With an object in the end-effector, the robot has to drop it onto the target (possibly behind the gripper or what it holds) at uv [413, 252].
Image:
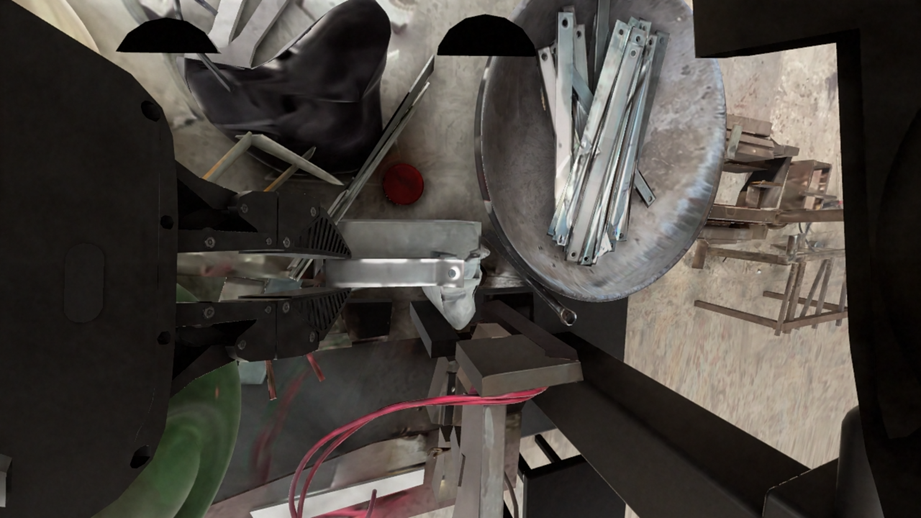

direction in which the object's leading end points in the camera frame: [-0.35, -0.04, 0.94]
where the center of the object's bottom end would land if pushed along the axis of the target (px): (389, 265)
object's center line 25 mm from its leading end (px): (395, 269)
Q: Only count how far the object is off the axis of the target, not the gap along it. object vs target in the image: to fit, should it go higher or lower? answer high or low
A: high
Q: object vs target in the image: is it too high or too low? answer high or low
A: low
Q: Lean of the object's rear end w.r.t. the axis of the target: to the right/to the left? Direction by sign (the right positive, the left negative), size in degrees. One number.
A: 3
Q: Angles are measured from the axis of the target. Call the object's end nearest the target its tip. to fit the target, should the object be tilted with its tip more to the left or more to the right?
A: right
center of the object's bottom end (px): (390, 267)
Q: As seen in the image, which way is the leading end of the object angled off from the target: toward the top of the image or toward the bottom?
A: bottom
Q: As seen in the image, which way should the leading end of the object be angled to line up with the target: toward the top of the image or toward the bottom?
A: top
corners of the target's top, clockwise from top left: (334, 220), (481, 221), (480, 278), (337, 286)
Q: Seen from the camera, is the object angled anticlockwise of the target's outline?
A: No
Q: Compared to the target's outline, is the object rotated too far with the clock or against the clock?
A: with
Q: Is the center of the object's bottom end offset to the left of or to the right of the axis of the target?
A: left
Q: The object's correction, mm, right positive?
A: 21.1 mm
